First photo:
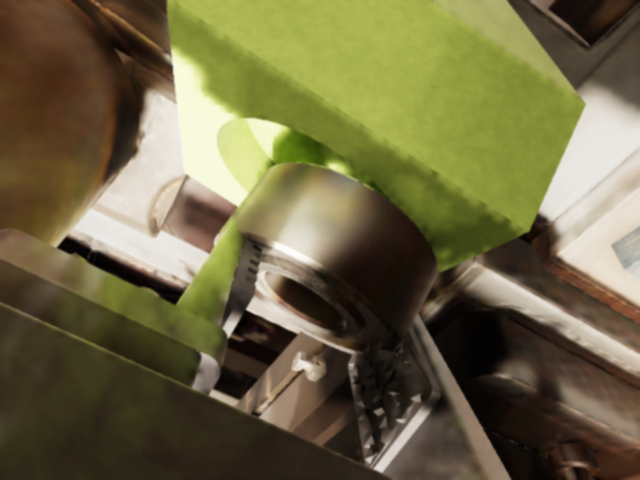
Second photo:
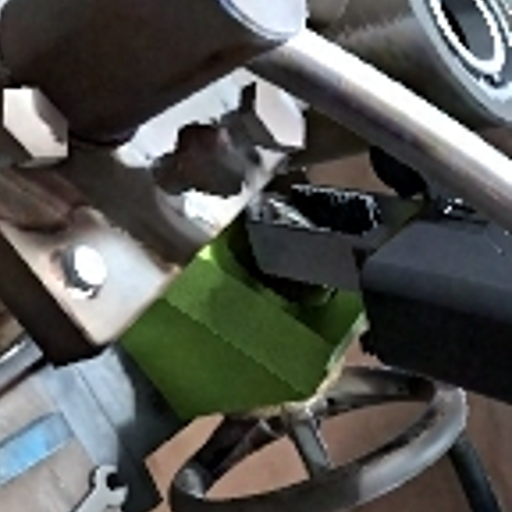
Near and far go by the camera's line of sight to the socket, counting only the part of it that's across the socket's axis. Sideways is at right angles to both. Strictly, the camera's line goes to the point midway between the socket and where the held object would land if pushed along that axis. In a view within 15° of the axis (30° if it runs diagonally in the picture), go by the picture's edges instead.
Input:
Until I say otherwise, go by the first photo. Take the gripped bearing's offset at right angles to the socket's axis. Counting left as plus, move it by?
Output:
12.5 mm
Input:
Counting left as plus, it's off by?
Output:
-12.5 mm
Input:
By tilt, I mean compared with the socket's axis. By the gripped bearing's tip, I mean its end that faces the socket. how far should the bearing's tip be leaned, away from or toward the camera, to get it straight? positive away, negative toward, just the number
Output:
-4.1°
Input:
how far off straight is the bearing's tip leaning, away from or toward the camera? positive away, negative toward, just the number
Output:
+4.1°
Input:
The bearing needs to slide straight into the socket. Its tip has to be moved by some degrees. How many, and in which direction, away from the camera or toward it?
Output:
4.1 degrees, toward the camera.
